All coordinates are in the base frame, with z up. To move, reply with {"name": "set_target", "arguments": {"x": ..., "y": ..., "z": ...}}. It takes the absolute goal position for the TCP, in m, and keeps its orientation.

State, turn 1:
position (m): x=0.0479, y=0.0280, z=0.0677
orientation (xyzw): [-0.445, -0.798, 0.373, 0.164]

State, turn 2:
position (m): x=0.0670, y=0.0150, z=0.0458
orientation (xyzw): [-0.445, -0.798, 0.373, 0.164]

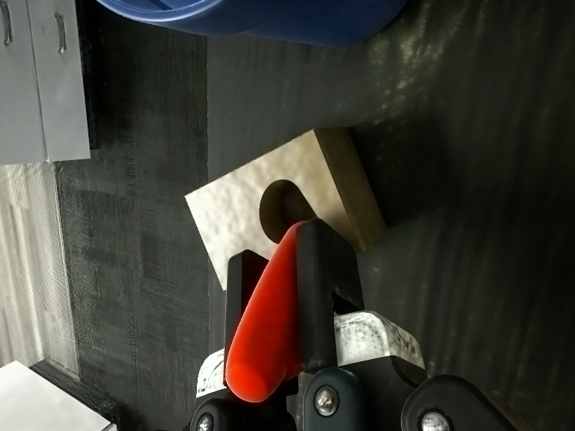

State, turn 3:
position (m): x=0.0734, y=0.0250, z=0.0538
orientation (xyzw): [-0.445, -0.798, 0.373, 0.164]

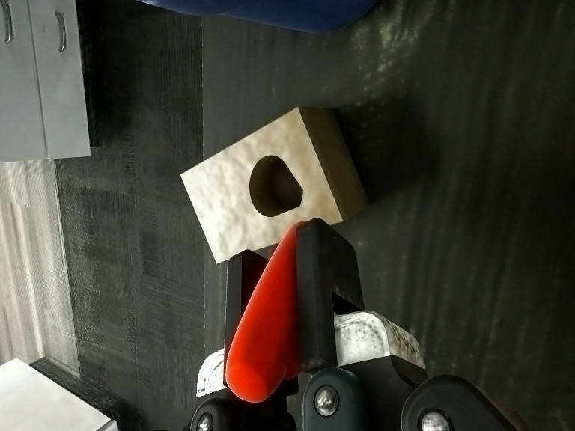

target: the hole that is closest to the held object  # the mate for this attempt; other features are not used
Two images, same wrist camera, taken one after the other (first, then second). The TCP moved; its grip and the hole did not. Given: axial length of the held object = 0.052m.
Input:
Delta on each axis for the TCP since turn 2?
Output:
x=0.0064, y=0.0100, z=0.0080
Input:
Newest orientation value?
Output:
[-0.445, -0.798, 0.373, 0.164]
